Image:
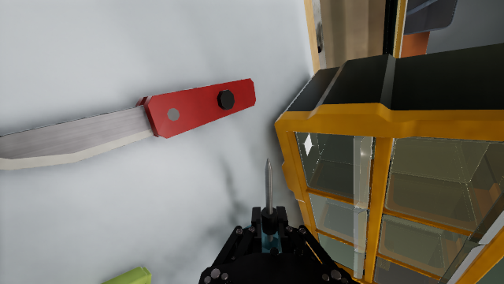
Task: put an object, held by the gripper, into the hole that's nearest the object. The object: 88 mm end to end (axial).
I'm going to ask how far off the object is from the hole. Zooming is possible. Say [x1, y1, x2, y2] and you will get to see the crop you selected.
[220, 170, 320, 270]
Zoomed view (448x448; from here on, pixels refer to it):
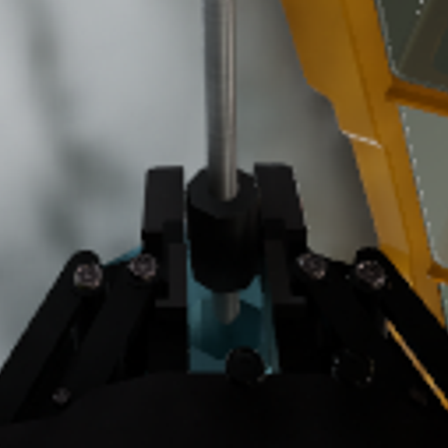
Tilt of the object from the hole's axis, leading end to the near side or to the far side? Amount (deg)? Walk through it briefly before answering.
If it were straight, the object would be seen about 50° from end-on
It's seen about 40° from end-on
Its back end leans 50 - 40 = 10° to the near side, so its leading end points to the far side
=> 10° to the far side
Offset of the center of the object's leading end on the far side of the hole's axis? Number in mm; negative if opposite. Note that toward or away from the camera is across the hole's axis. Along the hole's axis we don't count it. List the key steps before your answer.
Leading end at (225, 318), hole at (224, 325)
Gap along the axis ≈ 2.0 mm
Pushed straight in, it lands at (225, 326)
Its miss has a component of 0.5 px to the near side
Scale that way ≈ 3.49 px/mm
Offset = 0.5 / 3.49 = 0.1 mm
=> -0.1
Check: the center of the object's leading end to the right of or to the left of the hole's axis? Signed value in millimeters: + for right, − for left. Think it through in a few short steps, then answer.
Leading end at (225, 318), hole at (224, 325)
Gap along the axis ≈ 2.0 mm
Pushed straight in, it lands at (225, 326)
Its miss has a component of 0.9 px right
Scale that way ≈ 4.68 px/mm
Offset = 0.9 / 4.68 = 0.2 mm
=> 0.2
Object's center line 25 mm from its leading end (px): (223, 227)
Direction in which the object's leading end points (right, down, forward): [0.05, 0.93, 0.36]
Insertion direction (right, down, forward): [0.03, 0.98, 0.20]
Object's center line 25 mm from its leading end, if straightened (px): (224, 213)
